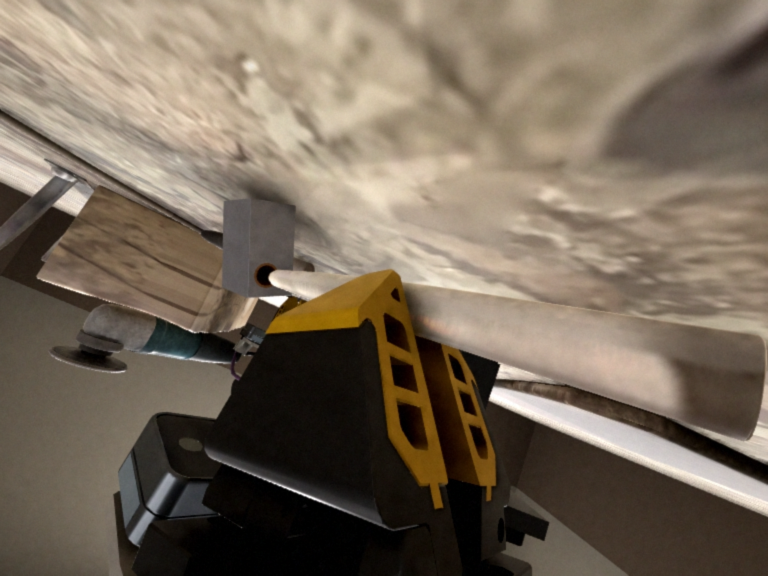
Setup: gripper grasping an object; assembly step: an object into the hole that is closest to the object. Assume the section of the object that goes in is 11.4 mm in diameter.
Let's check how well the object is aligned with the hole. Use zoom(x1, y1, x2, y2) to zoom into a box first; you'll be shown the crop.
zoom(210, 220, 310, 320)
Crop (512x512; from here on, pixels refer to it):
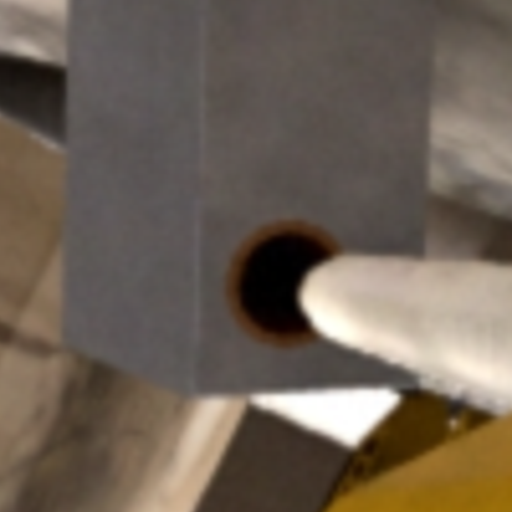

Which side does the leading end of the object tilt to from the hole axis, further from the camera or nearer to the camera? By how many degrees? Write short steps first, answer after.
Leading end at (325, 292)
20 mm back along its center line: (423, 315)
If it were straight, that would be at (418, 318)
The difference has a component of 4.1 px further from the camera
At about 9.1 px/mm, that's 4.1 / 9.1 = 0.5 mm
Its rear end leans asin(0.5 / 20) = 1° that way, so its leading end points nearer to the camera
Answer: Nearer, 1 deg

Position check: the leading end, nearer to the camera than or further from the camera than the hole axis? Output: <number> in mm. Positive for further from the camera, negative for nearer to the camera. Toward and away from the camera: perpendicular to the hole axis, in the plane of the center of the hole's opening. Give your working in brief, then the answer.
Leading end at (325, 292), hole at (289, 284)
Gap along the axis ≈ 17.2 mm
Pushed straight in, it lands at (256, 274)
Its miss has a component of 34.5 px nearer to the camera
Scale that way ≈ 8.37 px/mm
Offset = 34.5 / 8.37 = 4.1 mm
Answer: -4.1

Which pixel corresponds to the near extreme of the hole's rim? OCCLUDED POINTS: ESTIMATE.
(239, 270)

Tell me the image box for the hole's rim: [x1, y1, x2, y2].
[237, 232, 339, 336]

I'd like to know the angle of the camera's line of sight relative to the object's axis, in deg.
28 deg
